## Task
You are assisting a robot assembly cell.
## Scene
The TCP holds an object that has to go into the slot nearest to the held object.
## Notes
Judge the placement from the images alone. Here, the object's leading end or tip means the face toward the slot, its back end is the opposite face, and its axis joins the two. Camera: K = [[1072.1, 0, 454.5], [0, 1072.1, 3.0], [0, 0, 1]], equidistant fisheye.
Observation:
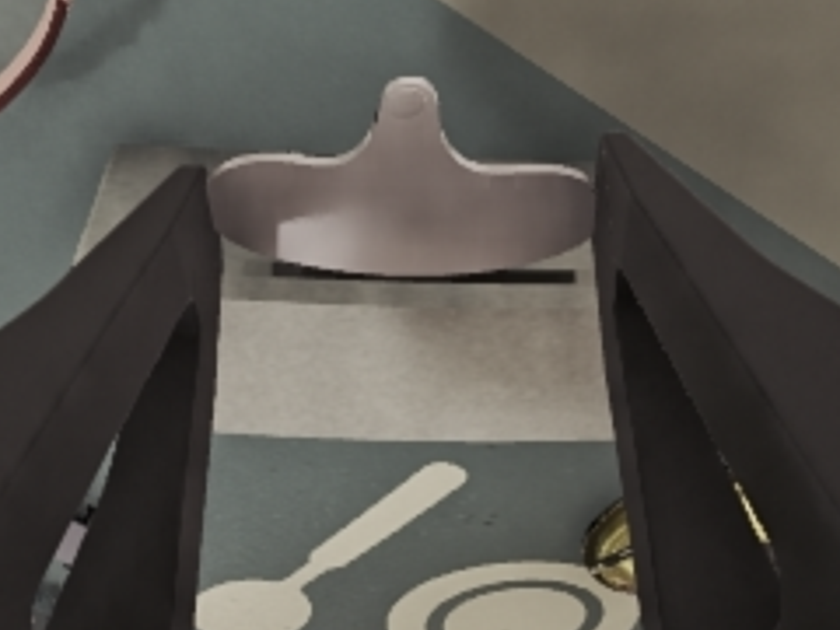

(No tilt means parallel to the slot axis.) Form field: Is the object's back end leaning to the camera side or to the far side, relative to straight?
The back end leans 3.2° to the camera side.
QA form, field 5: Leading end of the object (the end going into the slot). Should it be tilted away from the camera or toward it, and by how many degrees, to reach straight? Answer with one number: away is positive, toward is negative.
-3.2°
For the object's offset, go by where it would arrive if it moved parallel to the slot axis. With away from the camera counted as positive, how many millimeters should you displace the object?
25.1 mm
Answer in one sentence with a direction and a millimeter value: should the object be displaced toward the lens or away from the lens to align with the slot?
It should be displaced 25.1 mm away from the lens.
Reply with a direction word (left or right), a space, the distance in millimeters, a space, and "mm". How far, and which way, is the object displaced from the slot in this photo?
left 3.7 mm
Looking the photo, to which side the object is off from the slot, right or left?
Left
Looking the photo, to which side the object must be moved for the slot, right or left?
Right
